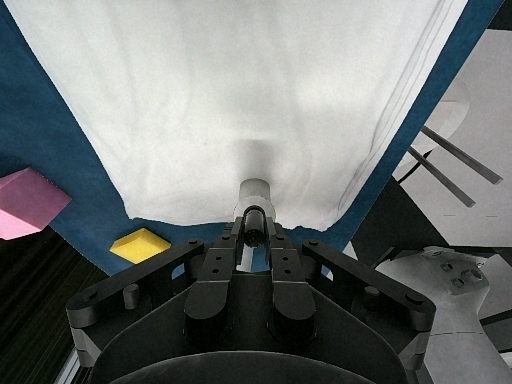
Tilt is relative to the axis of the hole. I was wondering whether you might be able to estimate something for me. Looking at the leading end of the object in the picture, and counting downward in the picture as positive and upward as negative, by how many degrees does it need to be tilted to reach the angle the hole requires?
+11°

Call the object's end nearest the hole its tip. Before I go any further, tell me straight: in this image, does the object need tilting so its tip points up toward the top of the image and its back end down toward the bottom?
No

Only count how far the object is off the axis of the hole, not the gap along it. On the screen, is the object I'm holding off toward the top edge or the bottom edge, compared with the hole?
top

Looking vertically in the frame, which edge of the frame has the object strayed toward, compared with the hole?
The top edge

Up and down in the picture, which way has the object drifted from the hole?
Up
